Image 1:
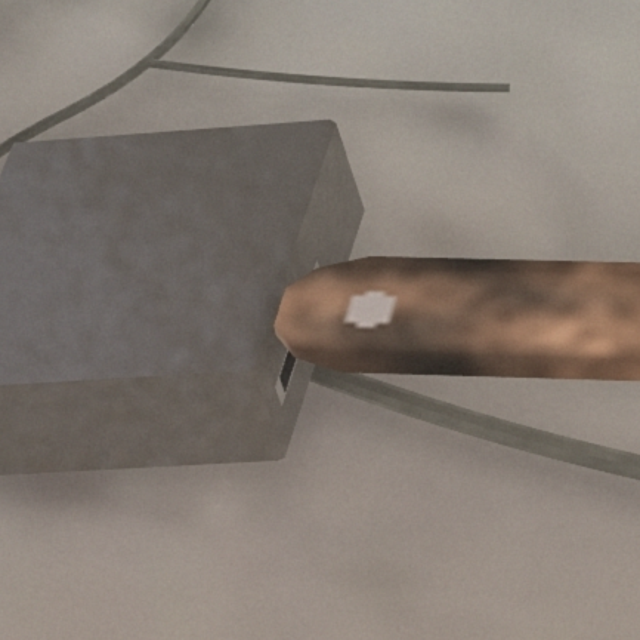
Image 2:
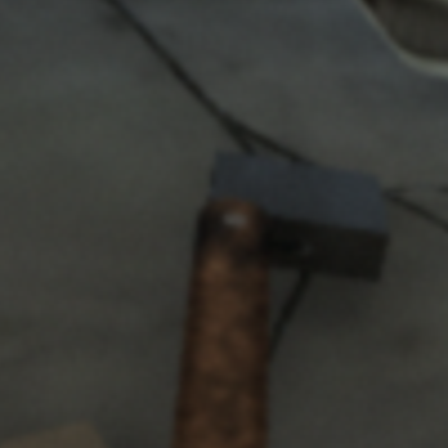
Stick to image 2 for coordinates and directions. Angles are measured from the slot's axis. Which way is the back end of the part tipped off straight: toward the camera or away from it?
The back end is tipped away from the camera.
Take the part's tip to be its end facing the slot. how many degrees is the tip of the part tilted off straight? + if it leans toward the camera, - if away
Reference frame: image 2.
+6°
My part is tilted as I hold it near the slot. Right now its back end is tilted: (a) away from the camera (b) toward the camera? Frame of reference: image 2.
a
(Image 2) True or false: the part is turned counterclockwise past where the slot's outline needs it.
True
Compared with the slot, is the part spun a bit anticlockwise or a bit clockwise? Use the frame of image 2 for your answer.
anticlockwise
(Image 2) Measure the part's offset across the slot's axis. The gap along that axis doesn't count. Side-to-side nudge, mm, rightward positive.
5 mm
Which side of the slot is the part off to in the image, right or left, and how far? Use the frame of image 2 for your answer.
Left, 5 mm
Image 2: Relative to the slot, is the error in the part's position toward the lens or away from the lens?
Toward the lens
